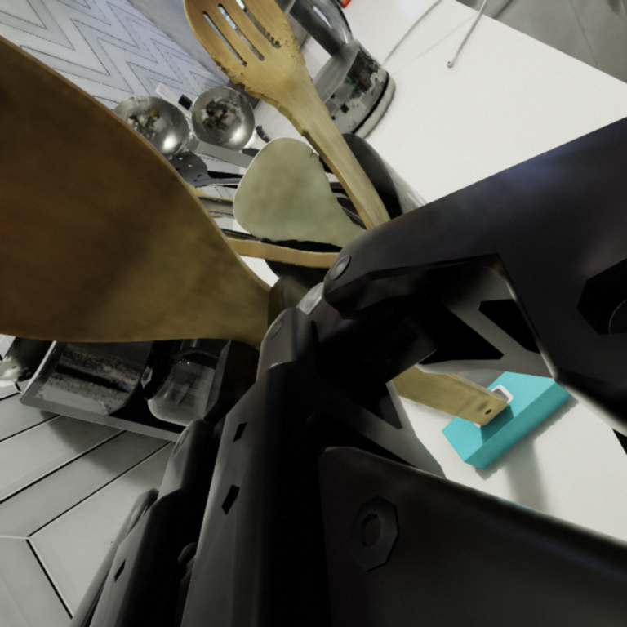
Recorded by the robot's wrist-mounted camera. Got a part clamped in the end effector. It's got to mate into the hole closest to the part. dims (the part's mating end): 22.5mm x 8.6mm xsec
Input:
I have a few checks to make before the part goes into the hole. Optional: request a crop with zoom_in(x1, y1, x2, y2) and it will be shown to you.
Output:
zoom_in(420, 320, 550, 450)
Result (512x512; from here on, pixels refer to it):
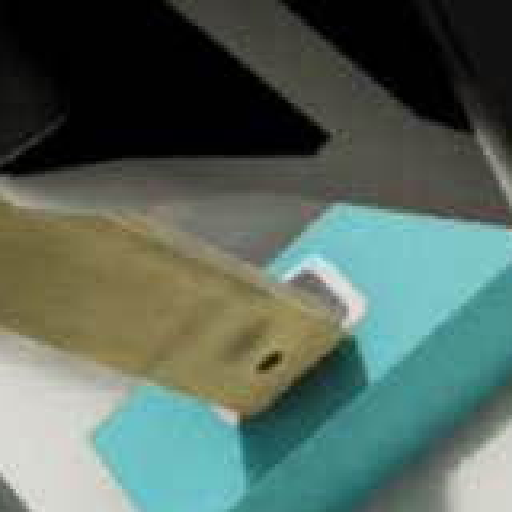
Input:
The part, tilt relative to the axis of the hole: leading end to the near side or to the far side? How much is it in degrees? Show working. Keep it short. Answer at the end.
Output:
If it were straight, the part would be seen about 28° from end-on
It's seen about 23° from end-on
Its tail end leans 28 - 23 = 5° to the near side, so its leading end points to the far side
Answer: far side, 5 deg
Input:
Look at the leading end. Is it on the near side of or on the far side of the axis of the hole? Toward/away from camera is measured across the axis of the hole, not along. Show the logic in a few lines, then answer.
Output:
Leading end at [286, 358], hole at [272, 337]
Gap along the axis ≈ 1.3 mm
Pushed straight in, it lands at [290, 360]
Its miss has a component of 26.0 px to the near side
Scale that way ≈ 5.93 px/mm
Offset = 26.0 / 5.93 = 4.4 mm
Answer: near side
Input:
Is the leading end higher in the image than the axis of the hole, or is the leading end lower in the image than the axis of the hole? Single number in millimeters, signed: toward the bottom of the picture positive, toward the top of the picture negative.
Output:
1.8
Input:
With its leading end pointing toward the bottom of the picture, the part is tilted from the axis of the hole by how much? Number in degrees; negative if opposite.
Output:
-3
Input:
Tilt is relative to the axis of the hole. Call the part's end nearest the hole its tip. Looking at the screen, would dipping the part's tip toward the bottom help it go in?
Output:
Yes
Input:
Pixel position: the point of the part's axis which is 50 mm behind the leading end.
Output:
[148, 298]
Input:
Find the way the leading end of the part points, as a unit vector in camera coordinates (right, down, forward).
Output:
[0.71, 0.34, 0.62]
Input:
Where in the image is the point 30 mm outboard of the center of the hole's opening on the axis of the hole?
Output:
[183, 285]
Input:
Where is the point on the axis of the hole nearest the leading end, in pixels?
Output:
[269, 335]
